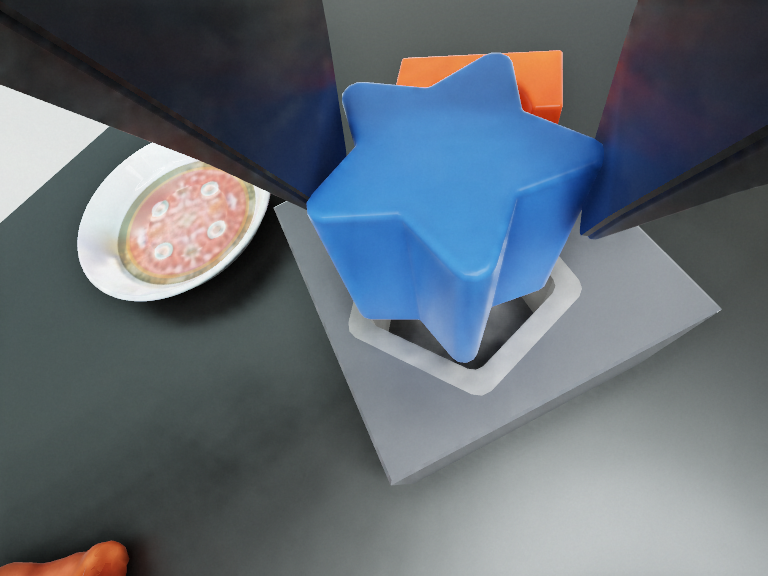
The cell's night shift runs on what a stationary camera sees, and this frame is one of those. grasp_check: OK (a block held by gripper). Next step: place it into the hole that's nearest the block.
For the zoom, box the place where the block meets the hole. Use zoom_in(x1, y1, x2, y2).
zoom_in(230, 110, 630, 510)
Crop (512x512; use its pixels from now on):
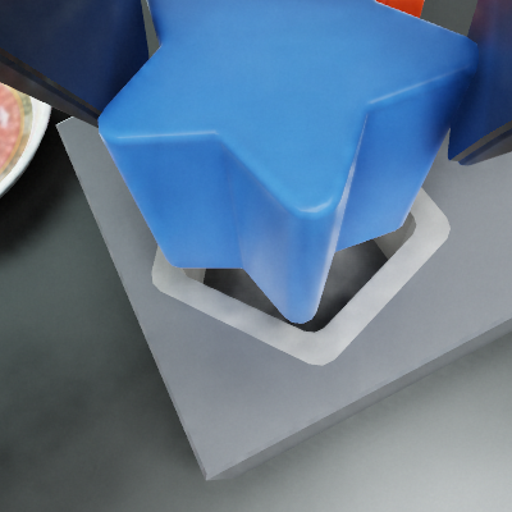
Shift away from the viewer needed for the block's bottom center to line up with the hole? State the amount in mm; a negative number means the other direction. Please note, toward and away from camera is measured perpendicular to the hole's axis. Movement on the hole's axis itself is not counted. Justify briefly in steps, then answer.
Bottom at [276, 207], hole at [287, 214]
Gap along the axis ≈ 2.7 mm
Pushed straight in, it lands at [276, 214]
Its miss has a component of 0.9 px away from the viewer
Scale that way ≈ 4.72 px/mm
Offset = 0.9 / 4.72 = 0.2 mm
Answer: -0.2
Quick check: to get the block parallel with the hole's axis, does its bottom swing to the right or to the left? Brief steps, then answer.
Bottom at [276, 207]
30 mm back along its center line: [274, 101]
If it were straight, that would be at [267, 103]
The difference has a component of 6.9 px to the right
At about 7.64 px/mm, that's 6.9 / 7.64 = 0.9 mm
Its upper end leans asin(0.9 / 30) = 2° that way, so its bottom points to the left
Answer: right
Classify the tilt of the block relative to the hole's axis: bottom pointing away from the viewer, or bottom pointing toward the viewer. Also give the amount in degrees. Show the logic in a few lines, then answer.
If it were straight, the block would be seen about 28° from end-on
It's seen about 28° from end-on
Its upper end leans 28 - 28 = 0°
Answer: 0°
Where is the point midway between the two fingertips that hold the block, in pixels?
[279, 103]
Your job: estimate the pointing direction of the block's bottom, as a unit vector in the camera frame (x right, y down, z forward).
[0.15, 0.43, 0.89]
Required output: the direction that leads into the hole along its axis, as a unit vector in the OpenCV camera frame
[0.18, 0.43, 0.89]
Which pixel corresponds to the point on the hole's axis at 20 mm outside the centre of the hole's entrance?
[284, 155]
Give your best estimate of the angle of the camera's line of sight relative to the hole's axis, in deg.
27
